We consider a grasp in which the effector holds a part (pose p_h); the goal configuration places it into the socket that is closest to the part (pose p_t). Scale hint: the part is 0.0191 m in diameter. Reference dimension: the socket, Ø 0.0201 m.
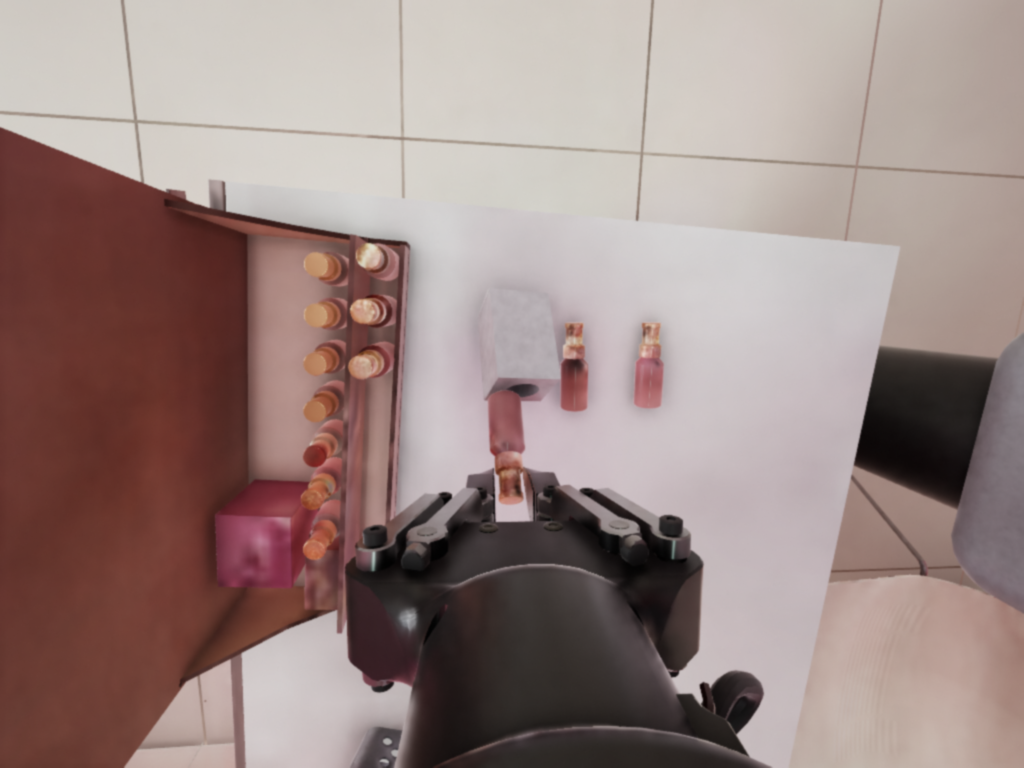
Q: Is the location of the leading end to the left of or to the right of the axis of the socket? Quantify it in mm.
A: left, 11 mm

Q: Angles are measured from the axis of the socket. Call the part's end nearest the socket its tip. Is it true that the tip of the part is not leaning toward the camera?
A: Yes

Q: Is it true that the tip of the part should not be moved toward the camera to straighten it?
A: No

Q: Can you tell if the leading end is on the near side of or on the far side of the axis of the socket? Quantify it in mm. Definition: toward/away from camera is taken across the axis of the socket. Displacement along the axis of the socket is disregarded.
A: near side, 3 mm
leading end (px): (503, 397)
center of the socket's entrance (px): (522, 390)
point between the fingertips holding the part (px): (508, 471)
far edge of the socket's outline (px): (522, 397)
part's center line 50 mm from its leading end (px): (510, 482)
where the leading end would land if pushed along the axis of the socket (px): (503, 390)
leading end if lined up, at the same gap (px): (522, 397)
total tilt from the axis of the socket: 10°
